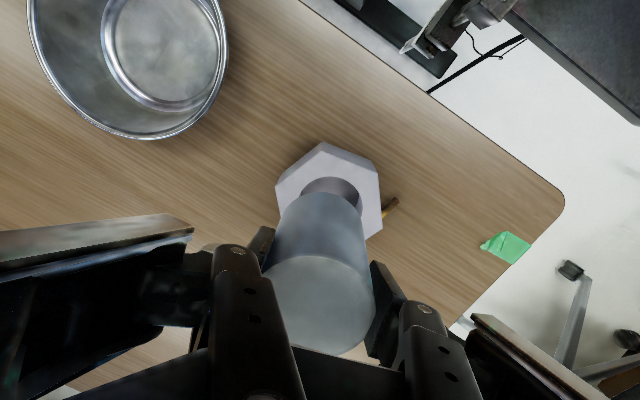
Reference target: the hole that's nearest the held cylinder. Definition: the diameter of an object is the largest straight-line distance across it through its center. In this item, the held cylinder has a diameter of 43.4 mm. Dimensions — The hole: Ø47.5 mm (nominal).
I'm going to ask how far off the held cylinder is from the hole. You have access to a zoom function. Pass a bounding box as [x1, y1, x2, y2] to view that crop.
[220, 110, 470, 360]
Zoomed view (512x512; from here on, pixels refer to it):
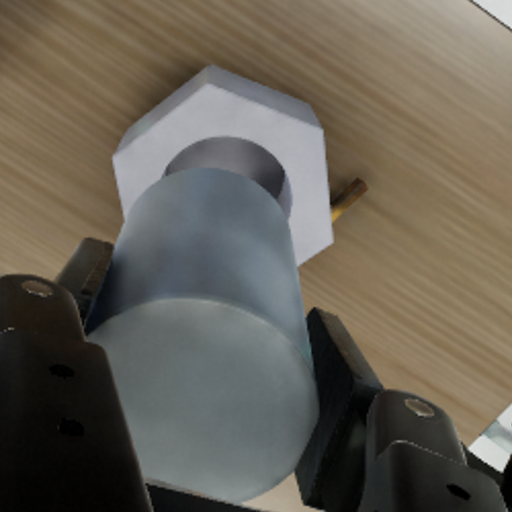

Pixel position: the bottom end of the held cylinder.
(206, 247)

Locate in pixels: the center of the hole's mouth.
(224, 201)

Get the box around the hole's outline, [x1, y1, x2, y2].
[157, 136, 291, 262]

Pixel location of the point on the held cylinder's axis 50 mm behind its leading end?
(193, 368)

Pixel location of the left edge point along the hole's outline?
(157, 198)

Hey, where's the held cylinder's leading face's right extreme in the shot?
(292, 251)

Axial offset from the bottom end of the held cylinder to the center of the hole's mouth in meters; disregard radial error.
0.0648 m

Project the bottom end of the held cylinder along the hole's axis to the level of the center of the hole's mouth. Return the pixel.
(212, 169)

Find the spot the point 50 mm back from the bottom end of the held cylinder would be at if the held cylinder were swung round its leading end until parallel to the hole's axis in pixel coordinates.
(198, 362)

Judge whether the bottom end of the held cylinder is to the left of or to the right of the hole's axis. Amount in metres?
left, 0.0048 m

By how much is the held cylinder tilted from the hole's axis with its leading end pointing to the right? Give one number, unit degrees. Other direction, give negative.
1

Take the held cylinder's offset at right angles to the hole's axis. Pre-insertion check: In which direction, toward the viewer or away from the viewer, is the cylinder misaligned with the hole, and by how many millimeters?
Toward the viewer, 11.7 mm
